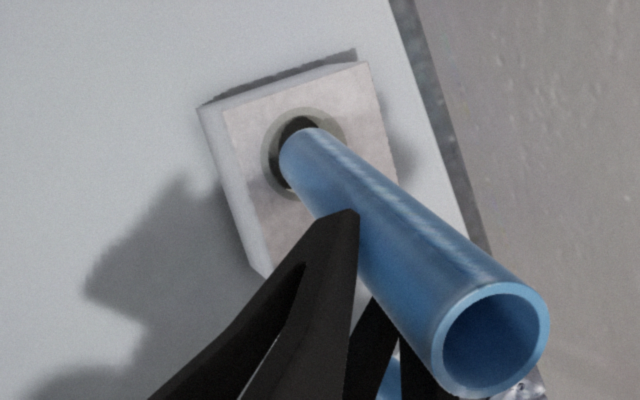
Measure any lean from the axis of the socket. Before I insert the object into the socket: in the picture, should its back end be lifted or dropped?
Lifted
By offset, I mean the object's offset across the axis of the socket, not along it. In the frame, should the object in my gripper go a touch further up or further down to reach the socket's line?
up
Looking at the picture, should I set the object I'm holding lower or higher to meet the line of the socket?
higher
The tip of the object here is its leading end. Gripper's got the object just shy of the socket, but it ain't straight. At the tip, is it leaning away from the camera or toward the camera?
Away
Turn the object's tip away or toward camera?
toward
